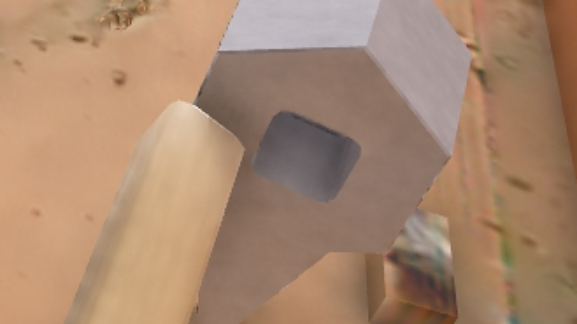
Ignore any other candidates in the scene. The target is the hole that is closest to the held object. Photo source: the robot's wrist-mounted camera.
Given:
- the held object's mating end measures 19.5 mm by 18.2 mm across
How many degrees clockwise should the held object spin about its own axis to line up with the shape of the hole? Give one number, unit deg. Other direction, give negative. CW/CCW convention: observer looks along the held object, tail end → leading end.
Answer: -16
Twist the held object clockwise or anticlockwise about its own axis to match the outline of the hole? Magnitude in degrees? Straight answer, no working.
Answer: 16° anticlockwise
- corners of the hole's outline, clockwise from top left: [278, 105], [367, 145], [330, 207], [245, 169]
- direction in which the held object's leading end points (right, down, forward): [0.24, -0.64, 0.73]
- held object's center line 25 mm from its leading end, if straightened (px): [162, 212]
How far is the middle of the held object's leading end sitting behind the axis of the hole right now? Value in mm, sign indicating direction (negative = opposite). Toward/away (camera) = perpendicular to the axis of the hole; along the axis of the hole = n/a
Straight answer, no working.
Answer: -0.3
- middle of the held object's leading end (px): [192, 141]
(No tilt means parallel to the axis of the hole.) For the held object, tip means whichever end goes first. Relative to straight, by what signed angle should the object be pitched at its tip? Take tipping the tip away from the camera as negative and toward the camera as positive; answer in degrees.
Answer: +4°
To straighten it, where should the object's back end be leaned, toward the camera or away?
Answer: It should be leaned away from the camera.
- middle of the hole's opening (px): [305, 157]
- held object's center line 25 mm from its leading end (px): [168, 207]
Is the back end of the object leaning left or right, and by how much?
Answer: Right, 2°
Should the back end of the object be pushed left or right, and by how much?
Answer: Left, 2°
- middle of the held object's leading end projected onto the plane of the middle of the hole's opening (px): [201, 118]
